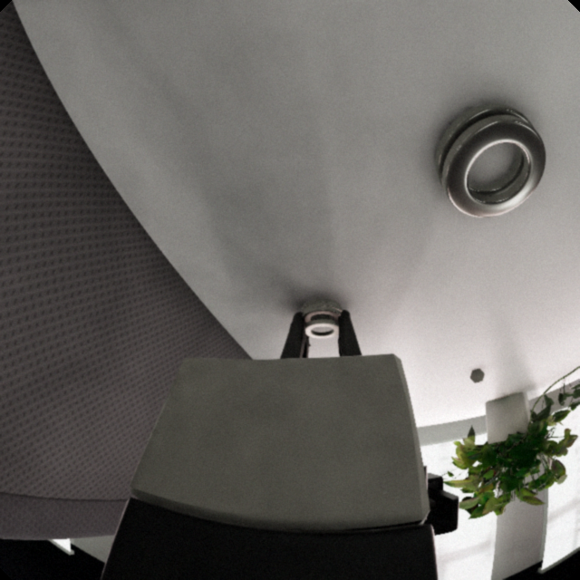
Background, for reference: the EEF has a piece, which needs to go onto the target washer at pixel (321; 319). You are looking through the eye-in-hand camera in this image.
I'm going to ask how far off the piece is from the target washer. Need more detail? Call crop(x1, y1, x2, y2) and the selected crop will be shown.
crop(290, 260, 390, 360)
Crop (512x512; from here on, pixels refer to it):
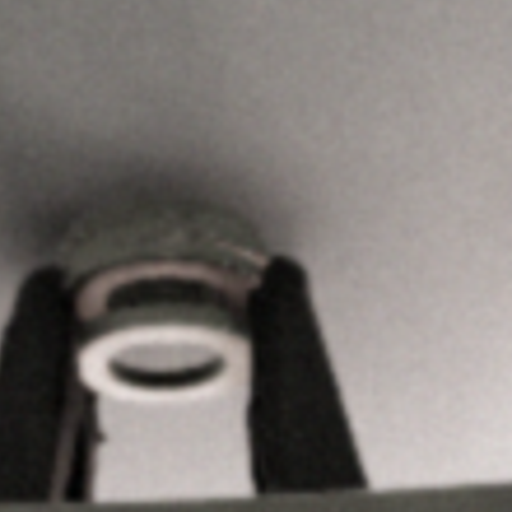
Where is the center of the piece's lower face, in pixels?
[164, 347]
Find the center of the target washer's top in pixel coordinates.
[163, 304]
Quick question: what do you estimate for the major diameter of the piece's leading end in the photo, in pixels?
202 px
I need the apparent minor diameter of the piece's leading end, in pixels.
84 px
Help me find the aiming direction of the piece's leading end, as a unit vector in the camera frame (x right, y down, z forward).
[0.04, -0.85, 0.53]
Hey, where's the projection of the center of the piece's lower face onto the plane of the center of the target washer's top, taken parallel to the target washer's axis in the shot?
[164, 324]
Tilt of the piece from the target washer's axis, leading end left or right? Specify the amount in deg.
0 deg
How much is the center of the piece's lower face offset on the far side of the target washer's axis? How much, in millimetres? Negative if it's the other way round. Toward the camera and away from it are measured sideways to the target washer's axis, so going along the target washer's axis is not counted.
4.4
